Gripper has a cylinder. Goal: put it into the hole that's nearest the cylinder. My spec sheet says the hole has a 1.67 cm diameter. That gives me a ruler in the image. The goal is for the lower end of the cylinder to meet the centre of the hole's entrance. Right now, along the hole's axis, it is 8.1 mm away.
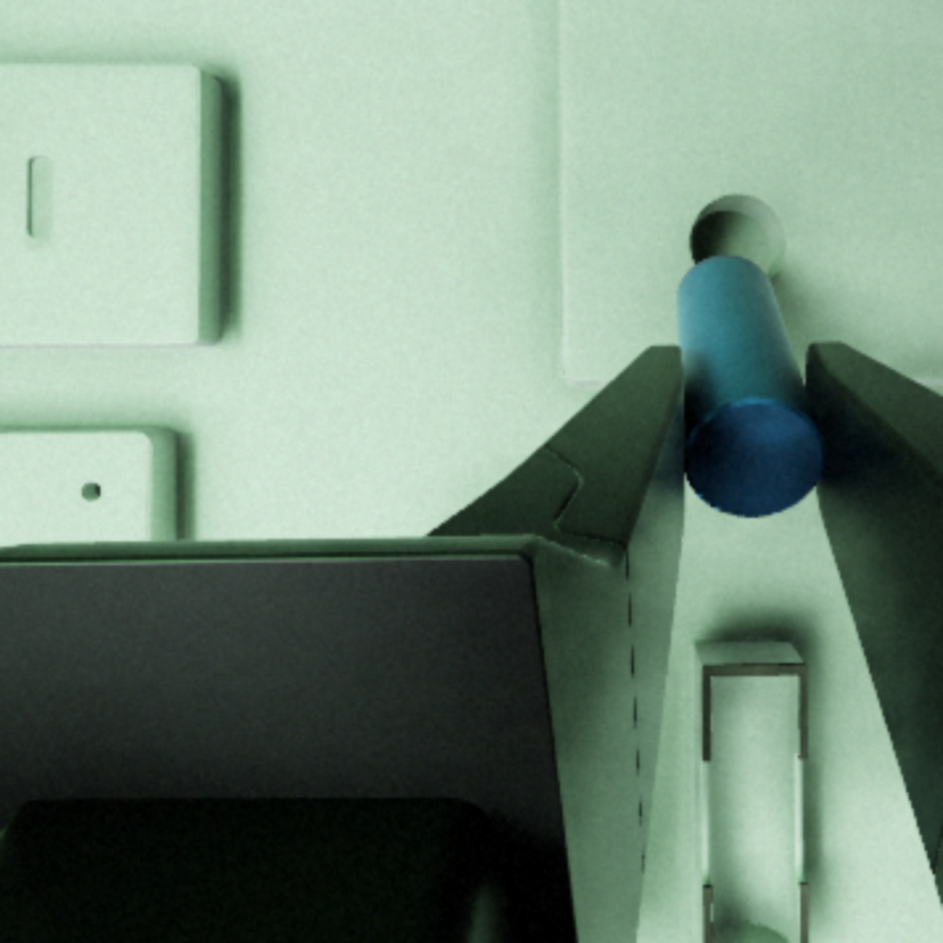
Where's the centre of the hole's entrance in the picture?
[738, 242]

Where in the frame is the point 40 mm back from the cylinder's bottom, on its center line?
[746, 419]

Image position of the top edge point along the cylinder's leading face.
[726, 253]

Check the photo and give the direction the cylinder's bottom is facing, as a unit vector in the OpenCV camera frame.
[0.02, -0.44, 0.90]

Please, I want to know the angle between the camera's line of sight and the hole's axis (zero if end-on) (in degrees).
13°

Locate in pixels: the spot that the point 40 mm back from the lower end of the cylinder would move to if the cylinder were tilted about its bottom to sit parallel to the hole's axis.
[770, 267]

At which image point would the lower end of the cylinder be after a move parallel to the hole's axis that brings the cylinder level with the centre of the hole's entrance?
[718, 304]

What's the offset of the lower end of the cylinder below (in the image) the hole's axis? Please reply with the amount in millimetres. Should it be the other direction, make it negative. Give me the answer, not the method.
11.0

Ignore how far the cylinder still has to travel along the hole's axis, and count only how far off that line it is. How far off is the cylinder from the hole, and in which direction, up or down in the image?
11.0 mm down

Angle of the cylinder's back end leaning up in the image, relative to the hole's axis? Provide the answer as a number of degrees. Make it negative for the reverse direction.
-27

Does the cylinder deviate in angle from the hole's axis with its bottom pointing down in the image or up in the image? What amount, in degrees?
up, 27°

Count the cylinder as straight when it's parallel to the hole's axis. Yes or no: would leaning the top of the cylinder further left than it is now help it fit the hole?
no

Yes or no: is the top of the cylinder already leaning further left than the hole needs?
yes
